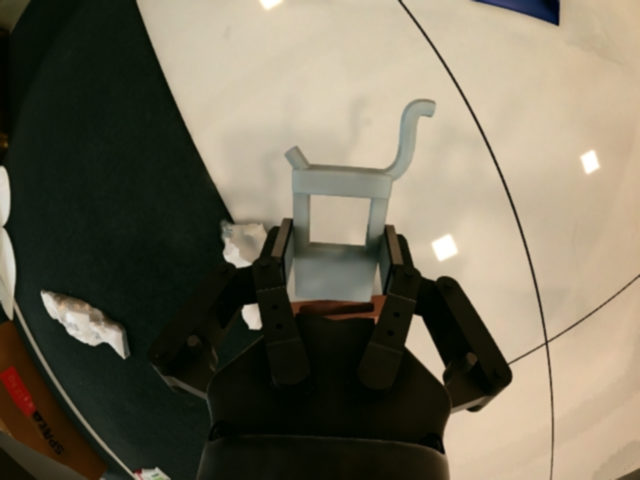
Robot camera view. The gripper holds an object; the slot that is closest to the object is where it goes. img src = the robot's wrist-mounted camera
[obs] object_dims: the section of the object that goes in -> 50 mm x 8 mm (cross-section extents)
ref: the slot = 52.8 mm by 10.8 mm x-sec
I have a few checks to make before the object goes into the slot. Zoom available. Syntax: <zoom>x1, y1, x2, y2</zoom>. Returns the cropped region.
<zoom>160, 0, 500, 340</zoom>
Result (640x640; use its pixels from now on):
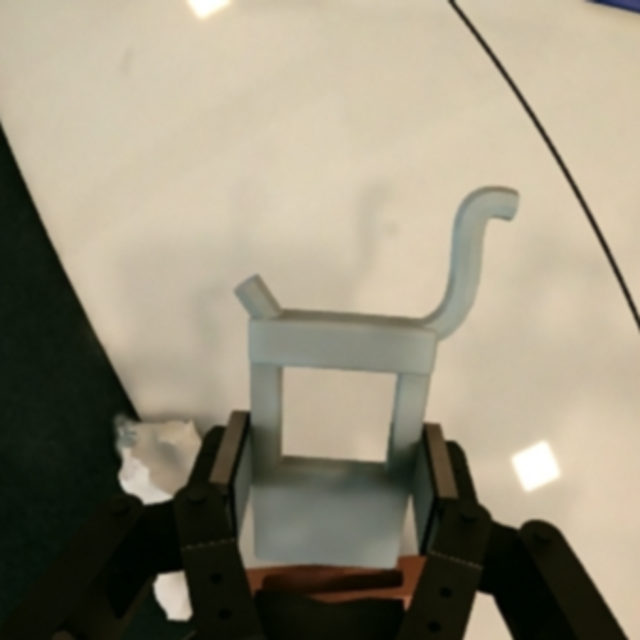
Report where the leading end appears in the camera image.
x=325, y=559
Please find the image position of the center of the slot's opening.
x=331, y=581
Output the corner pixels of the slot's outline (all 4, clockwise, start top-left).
x=263, y=575, x=402, y=564, x=404, y=587, x=259, y=597
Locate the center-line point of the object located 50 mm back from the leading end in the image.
x=335, y=441
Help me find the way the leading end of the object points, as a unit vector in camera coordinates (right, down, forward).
[-0.03, 0.82, 0.57]
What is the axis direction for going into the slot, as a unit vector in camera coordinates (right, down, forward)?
[0.21, 0.79, 0.58]
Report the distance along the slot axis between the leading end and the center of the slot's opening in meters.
0.010 m
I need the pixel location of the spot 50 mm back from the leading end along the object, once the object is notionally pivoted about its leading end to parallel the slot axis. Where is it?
x=295, y=446
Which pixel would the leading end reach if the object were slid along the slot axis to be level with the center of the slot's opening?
x=330, y=577
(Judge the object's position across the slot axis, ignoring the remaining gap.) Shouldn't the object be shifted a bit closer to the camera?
Yes
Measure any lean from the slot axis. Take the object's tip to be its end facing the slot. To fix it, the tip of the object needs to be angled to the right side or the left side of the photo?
It needs to be angled to the right side.
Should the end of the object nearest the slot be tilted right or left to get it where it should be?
right
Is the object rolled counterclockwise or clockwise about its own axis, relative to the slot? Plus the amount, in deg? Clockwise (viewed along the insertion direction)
counterclockwise, 1.2 degrees
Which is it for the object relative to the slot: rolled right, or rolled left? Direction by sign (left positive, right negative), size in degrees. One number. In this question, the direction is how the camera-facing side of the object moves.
-1.2
